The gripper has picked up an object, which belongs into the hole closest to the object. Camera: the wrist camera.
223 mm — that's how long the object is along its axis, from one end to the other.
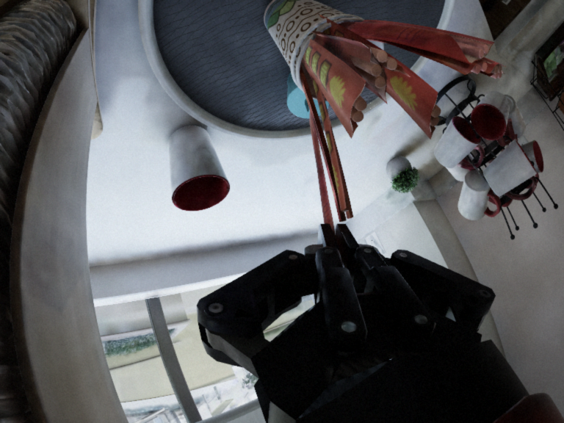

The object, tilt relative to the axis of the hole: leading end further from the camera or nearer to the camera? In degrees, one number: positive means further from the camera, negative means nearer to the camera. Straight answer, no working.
13
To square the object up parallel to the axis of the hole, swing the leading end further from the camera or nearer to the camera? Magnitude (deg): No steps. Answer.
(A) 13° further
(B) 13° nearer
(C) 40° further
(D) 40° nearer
B
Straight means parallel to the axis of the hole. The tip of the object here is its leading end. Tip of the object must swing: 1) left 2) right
2
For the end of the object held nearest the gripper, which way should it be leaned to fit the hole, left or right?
left
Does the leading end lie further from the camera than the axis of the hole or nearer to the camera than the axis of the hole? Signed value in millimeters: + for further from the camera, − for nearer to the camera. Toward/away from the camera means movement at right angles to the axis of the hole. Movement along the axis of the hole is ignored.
15.5
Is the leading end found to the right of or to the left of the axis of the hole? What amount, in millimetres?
Right, 1.4 mm
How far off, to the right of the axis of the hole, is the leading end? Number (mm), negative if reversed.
1.4
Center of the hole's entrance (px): (308, 102)
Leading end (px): (309, 115)
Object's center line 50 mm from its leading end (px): (313, 134)
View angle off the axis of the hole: 36°
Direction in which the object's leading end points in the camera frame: [0.01, -0.73, 0.68]
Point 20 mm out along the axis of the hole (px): (308, 112)
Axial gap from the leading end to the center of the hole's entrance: 7.2 mm
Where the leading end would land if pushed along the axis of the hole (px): (309, 112)
